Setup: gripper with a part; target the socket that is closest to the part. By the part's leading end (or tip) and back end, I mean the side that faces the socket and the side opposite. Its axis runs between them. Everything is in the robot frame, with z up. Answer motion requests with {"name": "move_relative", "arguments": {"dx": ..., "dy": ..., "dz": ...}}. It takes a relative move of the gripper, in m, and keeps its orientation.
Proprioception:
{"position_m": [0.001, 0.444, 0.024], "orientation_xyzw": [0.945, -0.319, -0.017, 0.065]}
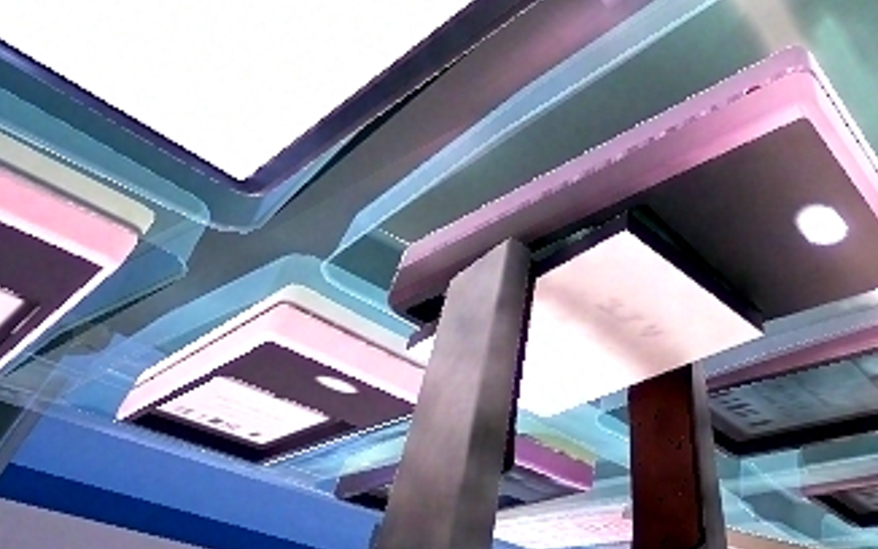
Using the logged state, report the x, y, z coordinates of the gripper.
[0.001, 0.444, 0.024]
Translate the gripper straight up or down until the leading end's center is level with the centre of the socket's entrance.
{"name": "move_relative", "arguments": {"dx": 0.000, "dy": 0.000, "dz": -0.003}}
